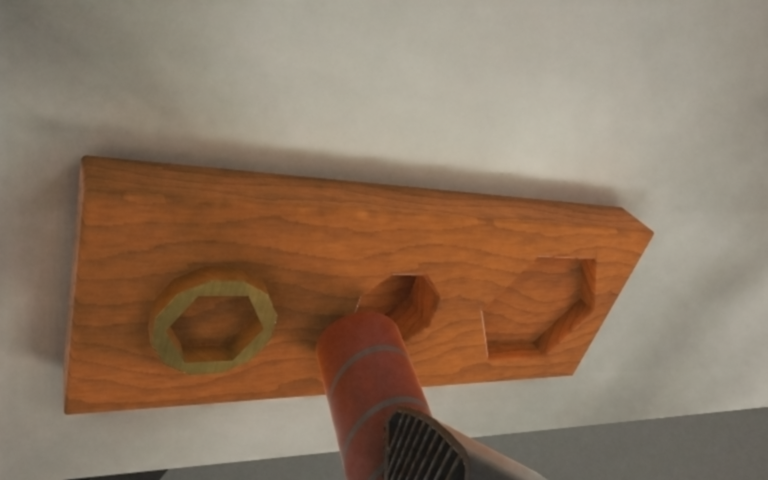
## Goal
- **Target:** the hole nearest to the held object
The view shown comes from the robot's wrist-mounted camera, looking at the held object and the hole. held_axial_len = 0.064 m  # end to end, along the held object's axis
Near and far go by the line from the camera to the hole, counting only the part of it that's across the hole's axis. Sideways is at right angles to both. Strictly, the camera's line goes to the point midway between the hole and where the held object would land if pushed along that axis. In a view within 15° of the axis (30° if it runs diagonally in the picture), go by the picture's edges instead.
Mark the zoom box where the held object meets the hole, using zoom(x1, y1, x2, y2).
zoom(230, 190, 520, 480)
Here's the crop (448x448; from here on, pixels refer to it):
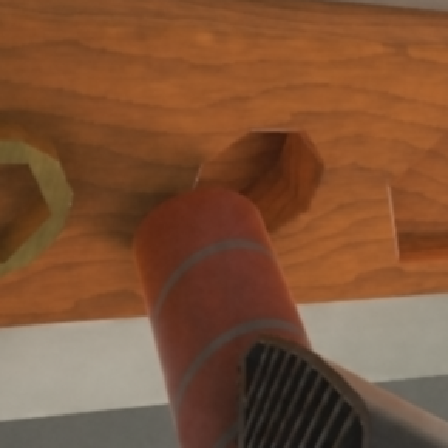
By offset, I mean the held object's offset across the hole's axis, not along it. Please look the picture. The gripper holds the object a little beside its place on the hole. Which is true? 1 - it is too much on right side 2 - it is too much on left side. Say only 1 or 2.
2
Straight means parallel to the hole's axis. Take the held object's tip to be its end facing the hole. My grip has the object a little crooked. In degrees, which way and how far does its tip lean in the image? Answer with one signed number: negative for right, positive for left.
-7°
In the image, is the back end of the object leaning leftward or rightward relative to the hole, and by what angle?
Leftward, 7°
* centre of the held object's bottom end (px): [196, 234]
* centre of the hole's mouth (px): [256, 189]
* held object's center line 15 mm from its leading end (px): [216, 296]
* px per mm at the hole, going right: 5.2
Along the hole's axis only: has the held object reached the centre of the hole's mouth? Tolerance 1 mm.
no
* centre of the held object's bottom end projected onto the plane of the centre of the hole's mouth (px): [185, 212]
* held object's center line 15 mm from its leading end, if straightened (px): [227, 292]
